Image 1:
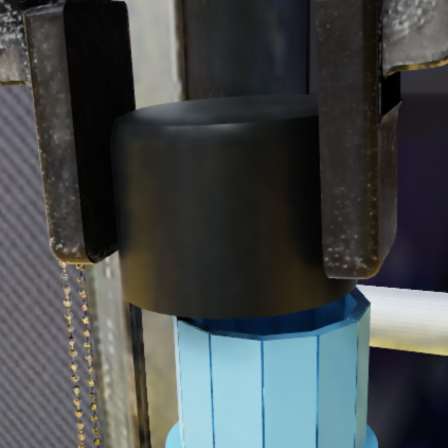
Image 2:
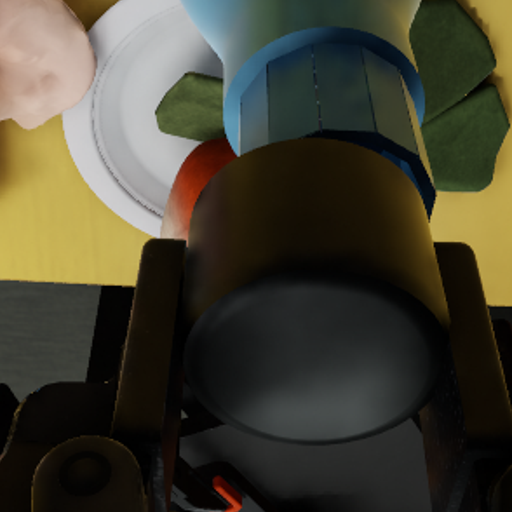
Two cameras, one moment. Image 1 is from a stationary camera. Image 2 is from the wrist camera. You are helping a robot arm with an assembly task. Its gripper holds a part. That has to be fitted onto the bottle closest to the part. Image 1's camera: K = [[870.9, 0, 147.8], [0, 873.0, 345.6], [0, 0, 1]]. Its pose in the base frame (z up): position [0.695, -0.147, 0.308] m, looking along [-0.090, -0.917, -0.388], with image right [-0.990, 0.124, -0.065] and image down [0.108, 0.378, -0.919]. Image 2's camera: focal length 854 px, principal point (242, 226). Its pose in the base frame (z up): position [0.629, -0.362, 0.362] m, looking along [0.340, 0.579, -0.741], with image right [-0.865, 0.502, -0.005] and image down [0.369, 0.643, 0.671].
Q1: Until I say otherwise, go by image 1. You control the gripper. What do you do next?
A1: Swing the part's rear end 3.4 degrees nearer to the camera, pivoting on its leading end. Move the part 5.0 mm to the right. Then push it straight on.
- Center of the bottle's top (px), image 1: (269, 301)
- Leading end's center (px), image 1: (237, 283)
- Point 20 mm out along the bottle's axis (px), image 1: (267, 179)
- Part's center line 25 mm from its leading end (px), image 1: (231, 124)
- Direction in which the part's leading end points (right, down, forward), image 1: [0.07, 0.94, 0.33]
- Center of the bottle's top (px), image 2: (335, 209)
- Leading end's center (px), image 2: (307, 235)
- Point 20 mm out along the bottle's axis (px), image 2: (346, 301)
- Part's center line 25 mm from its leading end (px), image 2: (311, 353)
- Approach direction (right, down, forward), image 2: [0.01, -0.67, 0.74]
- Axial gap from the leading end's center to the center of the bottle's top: 3.6 mm
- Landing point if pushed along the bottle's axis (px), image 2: (306, 220)
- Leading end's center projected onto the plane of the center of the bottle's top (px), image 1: (238, 304)

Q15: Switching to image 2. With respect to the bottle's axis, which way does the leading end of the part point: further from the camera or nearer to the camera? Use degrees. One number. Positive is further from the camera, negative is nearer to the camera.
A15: 3.2

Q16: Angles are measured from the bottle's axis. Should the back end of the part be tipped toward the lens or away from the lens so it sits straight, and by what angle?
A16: Away from the lens, 3.2°

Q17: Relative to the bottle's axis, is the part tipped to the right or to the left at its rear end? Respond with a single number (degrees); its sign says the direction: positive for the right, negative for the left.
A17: -1.4
